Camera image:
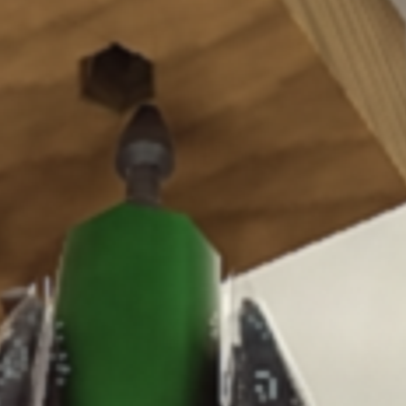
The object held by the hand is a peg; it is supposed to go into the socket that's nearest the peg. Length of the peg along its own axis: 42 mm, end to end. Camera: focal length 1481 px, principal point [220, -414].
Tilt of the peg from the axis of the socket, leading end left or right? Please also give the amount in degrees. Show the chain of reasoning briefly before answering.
Leading end at [148, 110]
20 mm back along its center line: [135, 310]
If it were straight, that would be at [113, 303]
The difference has a component of 23.0 px right
At about 14.57 px/mm, that's 23.0 / 14.57 = 1.6 mm
Its rear end leans asin(1.6 / 20) = 5° that way, so its leading end points left
Answer: 5 degrees left
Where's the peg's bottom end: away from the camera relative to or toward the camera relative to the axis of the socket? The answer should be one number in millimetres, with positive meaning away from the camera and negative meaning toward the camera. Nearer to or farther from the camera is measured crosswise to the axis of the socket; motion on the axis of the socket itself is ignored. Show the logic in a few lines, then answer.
Leading end at [148, 110], socket at [117, 81]
Gap along the axis ≈ 1.2 mm
Pushed straight in, it lands at [150, 100]
Its miss has a component of 12.1 px away from the camera
Scale that way ≈ 10.06 px/mm
Offset = 12.1 / 10.06 = 1.2 mm
Answer: 1.2
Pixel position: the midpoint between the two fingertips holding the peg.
[132, 394]
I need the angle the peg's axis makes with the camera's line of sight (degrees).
40
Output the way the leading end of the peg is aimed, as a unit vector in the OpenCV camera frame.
[0.00, -0.36, 0.93]
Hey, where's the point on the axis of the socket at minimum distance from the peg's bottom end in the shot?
[115, 91]
